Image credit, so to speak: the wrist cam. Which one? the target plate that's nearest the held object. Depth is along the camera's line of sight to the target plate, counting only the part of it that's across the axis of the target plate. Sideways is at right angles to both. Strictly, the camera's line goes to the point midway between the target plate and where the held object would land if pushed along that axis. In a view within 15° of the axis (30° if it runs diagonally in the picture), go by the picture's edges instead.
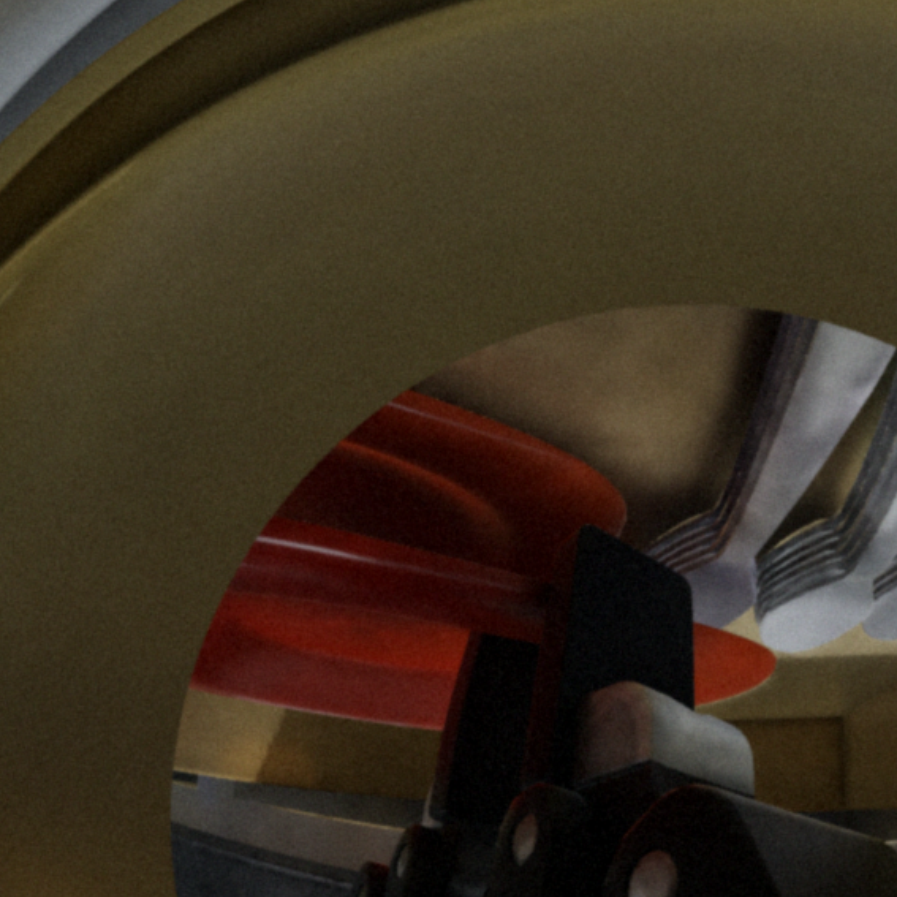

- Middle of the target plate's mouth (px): (280, 549)
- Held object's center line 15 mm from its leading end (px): (383, 688)
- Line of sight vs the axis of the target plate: 69°
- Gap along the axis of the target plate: 22 mm
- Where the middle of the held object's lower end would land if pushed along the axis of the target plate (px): (402, 550)
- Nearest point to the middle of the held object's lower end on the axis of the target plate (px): (264, 622)
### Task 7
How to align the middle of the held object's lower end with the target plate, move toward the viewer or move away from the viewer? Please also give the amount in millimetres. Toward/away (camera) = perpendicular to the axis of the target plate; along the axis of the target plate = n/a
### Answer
Away, 17 mm
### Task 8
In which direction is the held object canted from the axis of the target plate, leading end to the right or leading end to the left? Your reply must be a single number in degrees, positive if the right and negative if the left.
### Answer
-1
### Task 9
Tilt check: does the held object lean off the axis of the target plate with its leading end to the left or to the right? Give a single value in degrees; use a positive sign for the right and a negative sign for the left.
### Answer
-1
